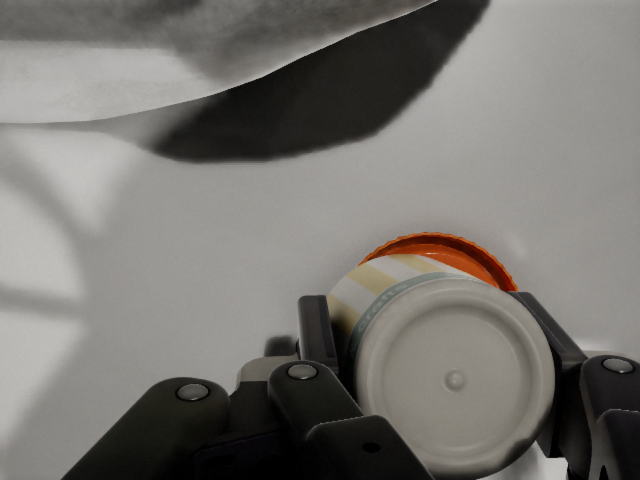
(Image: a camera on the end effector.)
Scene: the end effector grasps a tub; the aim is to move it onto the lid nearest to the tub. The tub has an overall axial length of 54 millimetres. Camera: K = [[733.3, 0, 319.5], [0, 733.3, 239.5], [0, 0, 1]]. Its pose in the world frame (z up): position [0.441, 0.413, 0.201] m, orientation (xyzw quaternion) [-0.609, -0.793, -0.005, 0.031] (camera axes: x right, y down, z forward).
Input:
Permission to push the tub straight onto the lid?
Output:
No. Shift the tub 8 mm to the right and 3 mm toward the top of the picture. Then guide it straight on.
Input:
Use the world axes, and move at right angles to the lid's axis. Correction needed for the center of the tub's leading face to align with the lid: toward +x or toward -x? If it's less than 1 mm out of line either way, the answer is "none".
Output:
-x
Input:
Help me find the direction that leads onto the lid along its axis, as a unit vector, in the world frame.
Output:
[0.00, 0.00, -1.00]
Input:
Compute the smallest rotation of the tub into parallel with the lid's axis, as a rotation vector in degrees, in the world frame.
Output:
[1, -1, 0]
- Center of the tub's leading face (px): (403, 343)
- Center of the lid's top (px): (432, 329)
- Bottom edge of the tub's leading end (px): (403, 434)
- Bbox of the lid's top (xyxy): [352, 249, 511, 410]
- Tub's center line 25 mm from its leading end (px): (424, 358)
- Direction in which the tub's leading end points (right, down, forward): [-0.07, 0.01, 1.00]
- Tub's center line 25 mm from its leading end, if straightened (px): (422, 356)
